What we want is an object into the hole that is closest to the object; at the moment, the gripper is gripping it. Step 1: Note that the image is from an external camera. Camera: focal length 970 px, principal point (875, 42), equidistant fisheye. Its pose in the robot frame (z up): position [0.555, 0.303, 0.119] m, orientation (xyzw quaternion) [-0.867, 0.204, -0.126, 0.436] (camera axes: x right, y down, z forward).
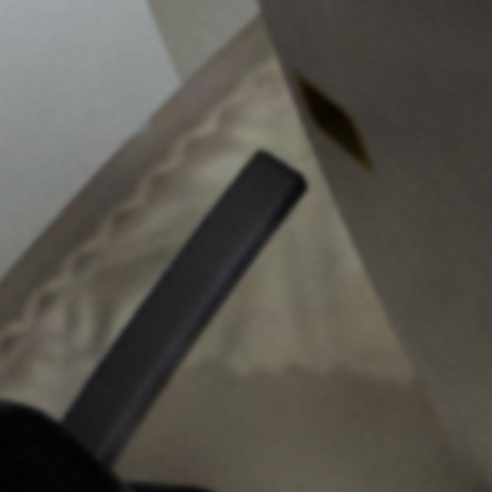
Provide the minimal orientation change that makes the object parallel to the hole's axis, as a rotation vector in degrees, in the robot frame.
[-6, 10, -11]

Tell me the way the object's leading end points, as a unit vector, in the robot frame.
[0.74, 0.65, 0.20]

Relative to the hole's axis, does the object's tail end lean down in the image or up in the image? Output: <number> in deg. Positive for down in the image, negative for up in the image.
16

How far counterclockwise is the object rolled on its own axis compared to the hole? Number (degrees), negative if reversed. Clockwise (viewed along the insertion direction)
-13

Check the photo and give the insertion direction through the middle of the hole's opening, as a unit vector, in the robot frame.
[0.86, 0.51, 0.00]

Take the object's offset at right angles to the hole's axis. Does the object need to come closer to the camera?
Yes.

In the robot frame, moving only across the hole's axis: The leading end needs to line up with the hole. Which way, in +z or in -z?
+z
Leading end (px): (285, 165)
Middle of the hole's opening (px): (331, 120)
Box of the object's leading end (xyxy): [260, 145, 311, 184]
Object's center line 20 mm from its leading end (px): (150, 348)
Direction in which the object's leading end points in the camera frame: [0.36, -0.69, 0.63]
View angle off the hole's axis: 74°
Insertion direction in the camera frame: [0.53, -0.48, 0.70]
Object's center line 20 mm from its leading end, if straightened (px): (104, 297)
